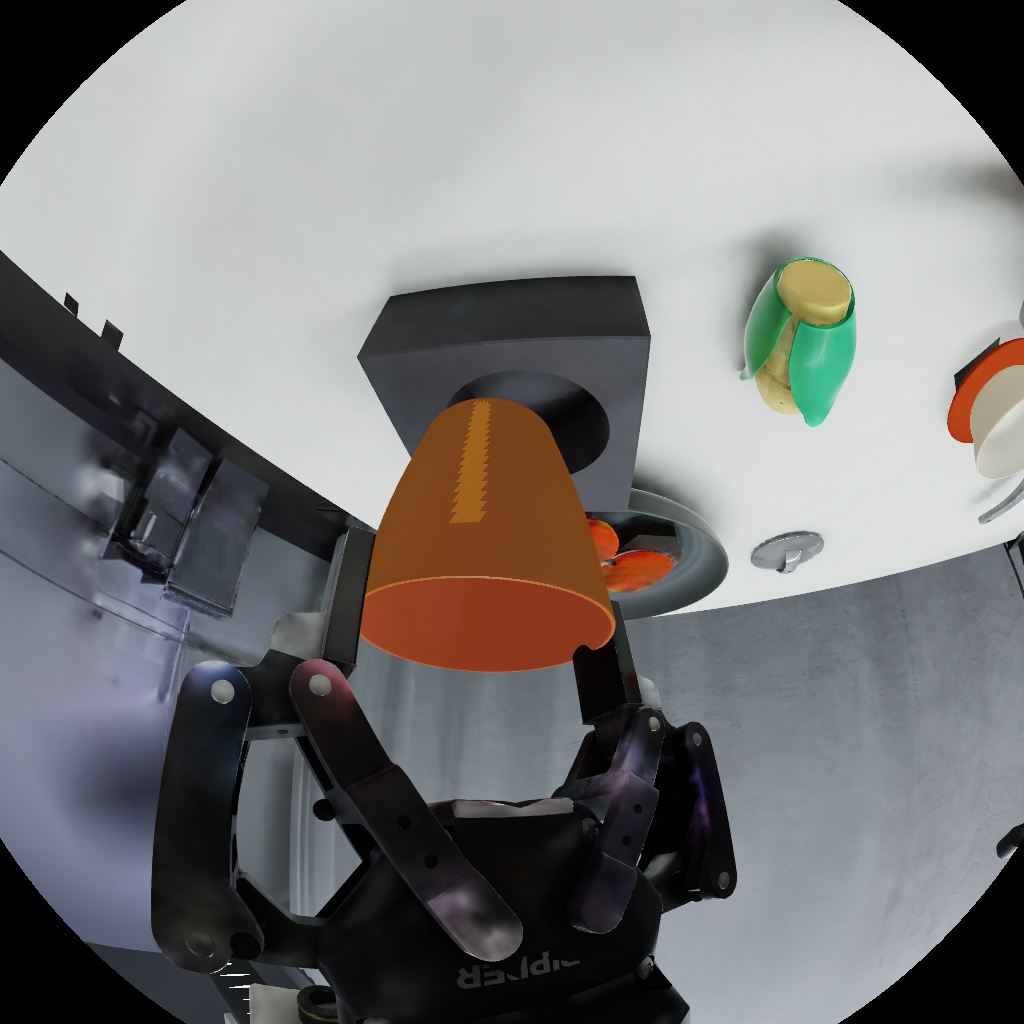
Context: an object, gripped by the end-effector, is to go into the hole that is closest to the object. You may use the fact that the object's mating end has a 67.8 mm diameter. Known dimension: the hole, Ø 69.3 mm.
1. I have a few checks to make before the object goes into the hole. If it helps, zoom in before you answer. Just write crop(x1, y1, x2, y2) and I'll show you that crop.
crop(240, 250, 750, 760)
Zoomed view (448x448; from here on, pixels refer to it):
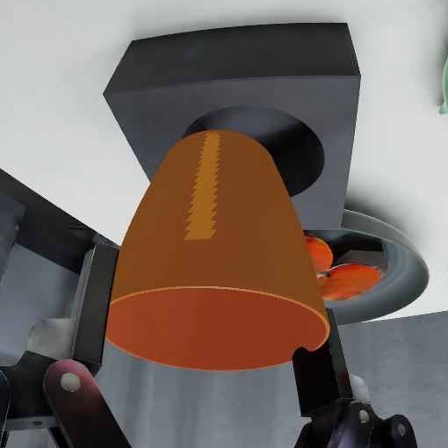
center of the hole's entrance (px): (251, 161)
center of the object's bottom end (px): (219, 172)
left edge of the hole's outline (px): (178, 152)
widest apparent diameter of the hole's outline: 146 px
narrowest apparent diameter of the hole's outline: 96 px
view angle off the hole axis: 50°
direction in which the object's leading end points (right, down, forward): [0.00, -0.80, 0.60]
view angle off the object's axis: 44°
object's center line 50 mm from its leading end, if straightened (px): (203, 274)
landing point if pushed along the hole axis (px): (221, 157)
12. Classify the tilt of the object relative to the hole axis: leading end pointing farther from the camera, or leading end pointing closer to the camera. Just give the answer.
farther
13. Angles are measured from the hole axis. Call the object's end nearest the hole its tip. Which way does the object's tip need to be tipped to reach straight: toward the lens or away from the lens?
Toward the lens, by 8°.
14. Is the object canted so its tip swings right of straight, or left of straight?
Left
